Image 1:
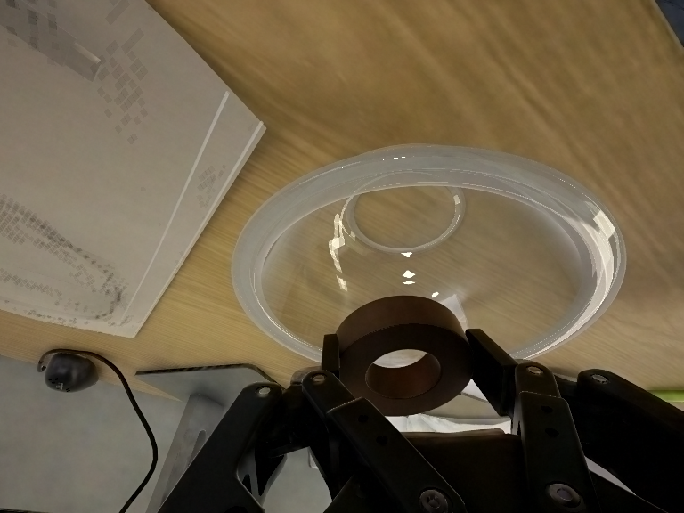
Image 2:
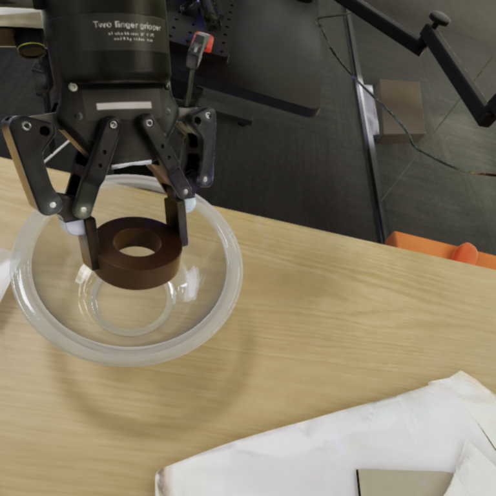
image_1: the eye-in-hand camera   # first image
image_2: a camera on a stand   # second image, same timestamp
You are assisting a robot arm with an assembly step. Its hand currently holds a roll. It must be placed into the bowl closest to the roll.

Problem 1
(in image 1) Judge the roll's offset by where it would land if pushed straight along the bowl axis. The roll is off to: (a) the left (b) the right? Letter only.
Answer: a
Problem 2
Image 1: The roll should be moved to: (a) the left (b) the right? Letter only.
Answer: b
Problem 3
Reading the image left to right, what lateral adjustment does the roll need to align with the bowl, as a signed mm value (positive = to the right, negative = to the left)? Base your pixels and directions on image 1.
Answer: +7 mm
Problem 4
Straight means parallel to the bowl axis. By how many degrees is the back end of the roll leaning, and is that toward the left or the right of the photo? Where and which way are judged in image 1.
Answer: 9°, toward the right.
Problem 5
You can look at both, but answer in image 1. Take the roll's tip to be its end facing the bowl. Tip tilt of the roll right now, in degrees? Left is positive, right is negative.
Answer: +9°
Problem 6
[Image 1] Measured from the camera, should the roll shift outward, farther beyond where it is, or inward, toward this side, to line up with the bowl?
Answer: Inward
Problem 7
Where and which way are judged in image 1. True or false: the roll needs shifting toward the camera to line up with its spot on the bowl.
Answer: True
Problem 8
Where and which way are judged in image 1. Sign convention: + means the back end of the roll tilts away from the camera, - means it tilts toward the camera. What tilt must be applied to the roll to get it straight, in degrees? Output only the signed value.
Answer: +16
